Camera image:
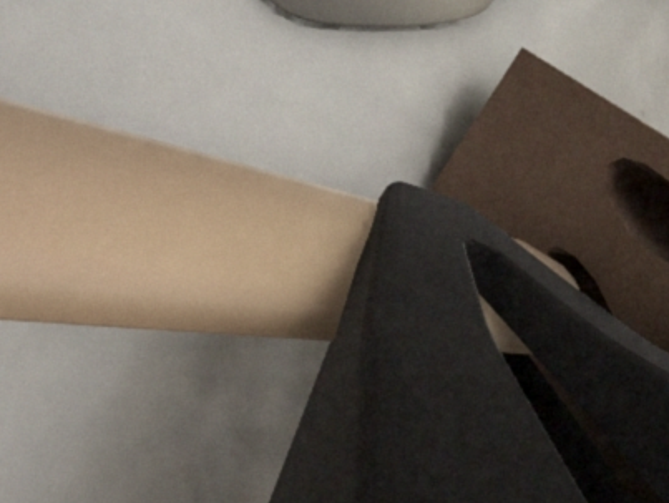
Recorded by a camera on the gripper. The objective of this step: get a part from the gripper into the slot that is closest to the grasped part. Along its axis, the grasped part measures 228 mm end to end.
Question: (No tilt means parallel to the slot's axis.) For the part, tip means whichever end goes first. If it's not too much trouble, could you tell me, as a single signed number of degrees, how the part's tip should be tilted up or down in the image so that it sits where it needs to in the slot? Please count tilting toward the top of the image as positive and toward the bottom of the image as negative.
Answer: +2°

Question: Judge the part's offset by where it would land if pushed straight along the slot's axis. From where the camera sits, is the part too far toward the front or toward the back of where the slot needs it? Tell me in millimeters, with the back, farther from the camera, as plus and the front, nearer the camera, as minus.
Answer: -1.9 mm
